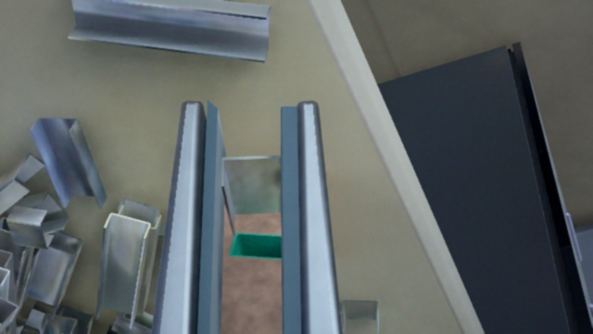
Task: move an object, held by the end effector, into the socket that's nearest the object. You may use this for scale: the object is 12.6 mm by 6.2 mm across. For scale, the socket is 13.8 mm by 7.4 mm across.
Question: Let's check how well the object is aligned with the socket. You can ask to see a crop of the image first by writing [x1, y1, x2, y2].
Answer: [90, 0, 410, 320]
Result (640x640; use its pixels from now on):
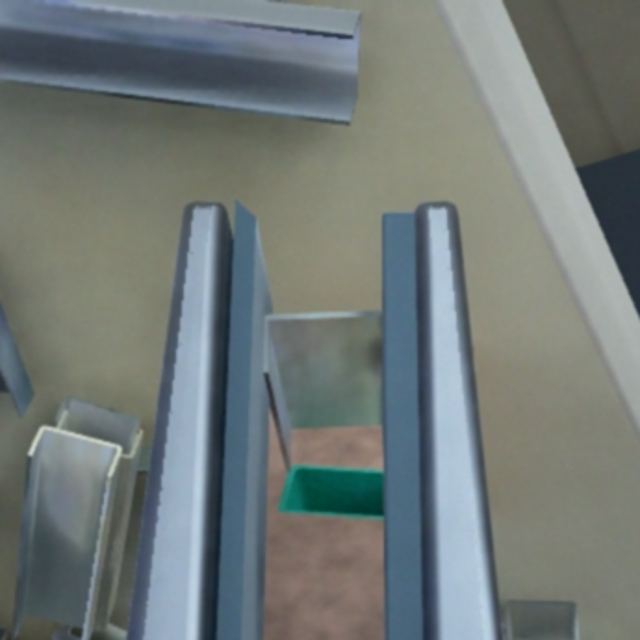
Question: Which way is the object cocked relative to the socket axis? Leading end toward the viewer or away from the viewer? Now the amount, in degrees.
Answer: 26.5° away
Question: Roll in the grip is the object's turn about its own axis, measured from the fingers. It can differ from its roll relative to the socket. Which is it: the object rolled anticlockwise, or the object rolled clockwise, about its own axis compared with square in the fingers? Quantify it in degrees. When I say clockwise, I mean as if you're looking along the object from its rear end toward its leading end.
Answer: 1.8° anticlockwise
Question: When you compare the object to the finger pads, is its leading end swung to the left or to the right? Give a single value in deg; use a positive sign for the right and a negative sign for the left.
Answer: +0.1
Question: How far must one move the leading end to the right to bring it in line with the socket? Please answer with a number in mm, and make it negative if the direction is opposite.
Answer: -0.2
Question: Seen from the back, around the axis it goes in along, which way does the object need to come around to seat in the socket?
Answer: Clockwise
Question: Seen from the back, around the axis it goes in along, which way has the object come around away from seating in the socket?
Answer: Counterclockwise
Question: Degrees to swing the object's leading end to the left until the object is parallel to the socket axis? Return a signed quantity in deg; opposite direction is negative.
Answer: -0.3
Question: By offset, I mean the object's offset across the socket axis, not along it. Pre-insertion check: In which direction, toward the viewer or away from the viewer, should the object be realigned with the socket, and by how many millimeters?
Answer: Away from the viewer, 2.9 mm
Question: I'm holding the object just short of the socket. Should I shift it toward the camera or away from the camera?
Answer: I should shift it away from the camera.
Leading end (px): (337, 446)
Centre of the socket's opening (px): (341, 491)
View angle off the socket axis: 41.8°
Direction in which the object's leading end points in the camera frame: [-0.02, 0.38, 0.93]
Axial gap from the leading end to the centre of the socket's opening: 11.7 mm
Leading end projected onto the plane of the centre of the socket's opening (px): (345, 508)
